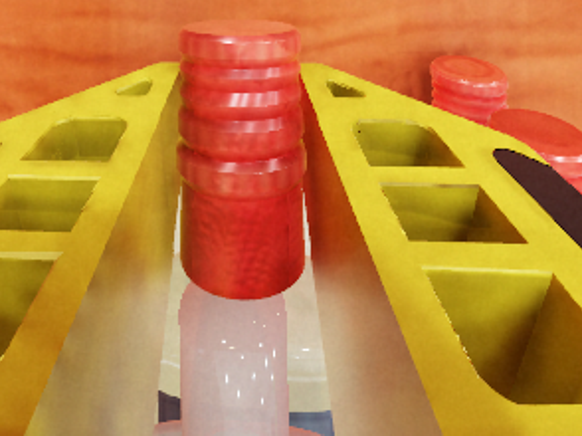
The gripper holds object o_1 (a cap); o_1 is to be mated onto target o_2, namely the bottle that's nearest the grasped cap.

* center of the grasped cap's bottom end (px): (242, 257)
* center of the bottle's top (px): (232, 307)
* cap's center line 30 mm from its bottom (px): (239, 64)
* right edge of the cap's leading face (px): (304, 258)
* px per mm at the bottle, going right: 5.8
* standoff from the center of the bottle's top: 11 mm
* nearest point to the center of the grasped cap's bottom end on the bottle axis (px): (230, 243)
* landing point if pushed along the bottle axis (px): (243, 323)
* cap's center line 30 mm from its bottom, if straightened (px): (237, 76)
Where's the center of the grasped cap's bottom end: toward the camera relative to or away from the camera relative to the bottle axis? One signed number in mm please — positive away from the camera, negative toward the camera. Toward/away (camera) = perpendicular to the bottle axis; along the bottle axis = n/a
-3
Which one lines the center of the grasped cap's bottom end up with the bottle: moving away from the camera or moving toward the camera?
away
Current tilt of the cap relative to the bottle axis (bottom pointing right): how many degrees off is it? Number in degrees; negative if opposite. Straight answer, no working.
-0.9
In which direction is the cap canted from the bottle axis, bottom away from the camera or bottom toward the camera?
toward
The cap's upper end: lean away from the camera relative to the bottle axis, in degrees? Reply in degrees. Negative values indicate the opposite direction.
+11.6
